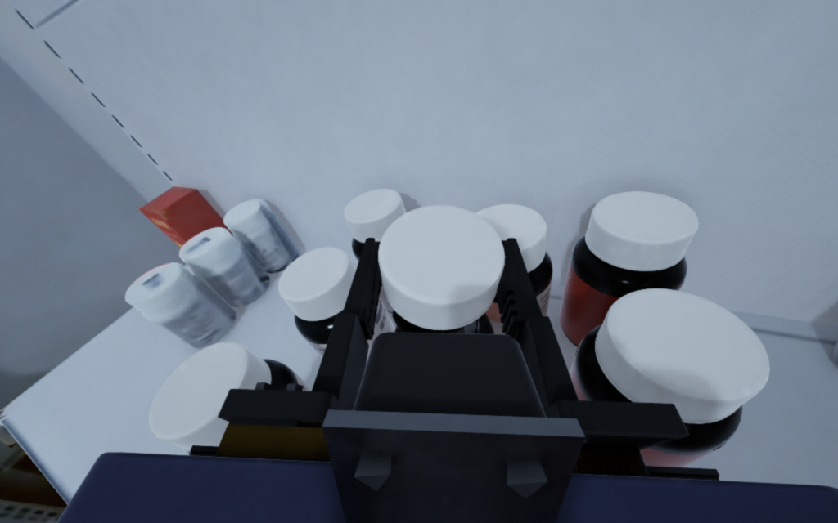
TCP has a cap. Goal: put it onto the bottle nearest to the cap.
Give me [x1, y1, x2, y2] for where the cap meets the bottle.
[370, 200, 600, 430]
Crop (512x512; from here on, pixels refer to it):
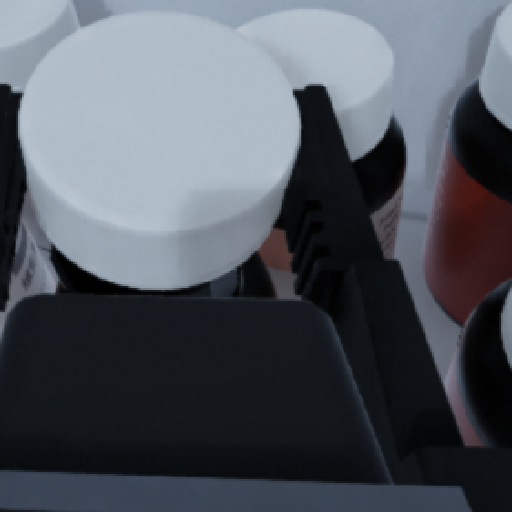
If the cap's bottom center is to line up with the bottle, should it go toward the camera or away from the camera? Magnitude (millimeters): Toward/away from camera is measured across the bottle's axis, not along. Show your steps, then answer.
Bottom at (154, 169), bottle at (139, 232)
Gap along the axis ≈ 26.5 mm
Pushed straight on, it lands at (174, 250)
Its miss has a component of 27.5 px toward the camera
Scale that way ≈ 3.64 px/mm
Offset = 27.5 / 3.64 = 7.6 mm
=> 7.6 mm away
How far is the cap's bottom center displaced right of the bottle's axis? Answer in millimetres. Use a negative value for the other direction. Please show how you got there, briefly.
Bottom at (154, 169), bottle at (139, 232)
Gap along the axis ≈ 26.5 mm
Pushed straight on, it lands at (174, 250)
Its miss has a component of 29.5 px right
Scale that way ≈ 4.52 px/mm
Offset = 29.5 / 4.52 = 6.5 mm
=> 6.5
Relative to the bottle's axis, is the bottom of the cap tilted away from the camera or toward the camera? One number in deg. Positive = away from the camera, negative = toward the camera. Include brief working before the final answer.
Bottom at (154, 169)
10 mm back along its center line: (156, 138)
If it were straight, that would be at (145, 131)
The difference has a component of 8.2 px toward the camera
At about 3.88 px/mm, that's 8.2 / 3.88 = 2.1 mm
Its upper end leans asin(2.1 / 10) = 12° that way, so its bottom points away from the camera
=> 12
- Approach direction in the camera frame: [0.21, 0.70, 0.68]
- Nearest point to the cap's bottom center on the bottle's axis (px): (114, 151)
